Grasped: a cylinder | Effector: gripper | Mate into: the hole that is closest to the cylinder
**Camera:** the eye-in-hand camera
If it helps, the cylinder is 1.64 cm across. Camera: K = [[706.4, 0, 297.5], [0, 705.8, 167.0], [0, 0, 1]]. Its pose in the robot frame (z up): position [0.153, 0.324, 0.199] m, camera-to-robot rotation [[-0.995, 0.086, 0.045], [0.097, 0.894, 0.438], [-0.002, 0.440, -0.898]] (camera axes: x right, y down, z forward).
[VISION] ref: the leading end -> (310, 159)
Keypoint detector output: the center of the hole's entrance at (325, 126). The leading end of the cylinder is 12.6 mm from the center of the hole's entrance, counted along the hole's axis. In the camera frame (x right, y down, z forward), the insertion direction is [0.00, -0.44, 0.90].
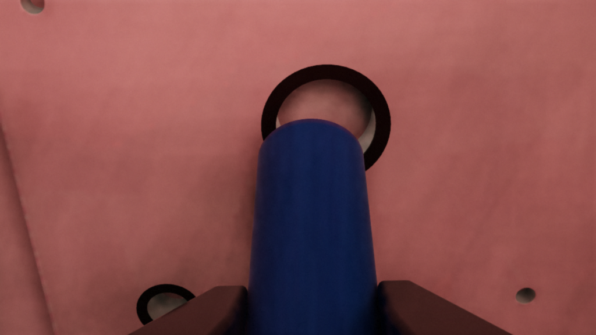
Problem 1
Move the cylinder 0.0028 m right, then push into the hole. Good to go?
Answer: Not yet. Swing the cylinder's tail end 14° closer to the camera, pivoting on its leading end. Then make that move, and guide it straight in.

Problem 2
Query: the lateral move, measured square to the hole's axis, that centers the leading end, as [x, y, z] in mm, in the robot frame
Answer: [-2.8, 0.1, 0.0]

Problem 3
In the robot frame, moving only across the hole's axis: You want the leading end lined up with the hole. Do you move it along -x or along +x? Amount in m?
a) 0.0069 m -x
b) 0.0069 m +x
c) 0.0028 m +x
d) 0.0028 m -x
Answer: d

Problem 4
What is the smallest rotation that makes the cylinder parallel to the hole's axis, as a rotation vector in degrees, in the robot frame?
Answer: [14, -1, 0]
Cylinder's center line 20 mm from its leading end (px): (312, 254)
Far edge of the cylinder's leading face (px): (313, 198)
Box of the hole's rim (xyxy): [275, 79, 375, 171]
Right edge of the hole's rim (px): (376, 123)
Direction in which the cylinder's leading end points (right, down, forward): [0.00, -0.64, 0.77]
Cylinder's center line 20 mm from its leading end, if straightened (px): (312, 225)
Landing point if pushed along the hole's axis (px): (309, 127)
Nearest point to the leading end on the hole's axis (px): (328, 158)
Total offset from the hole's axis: 0.0028 m
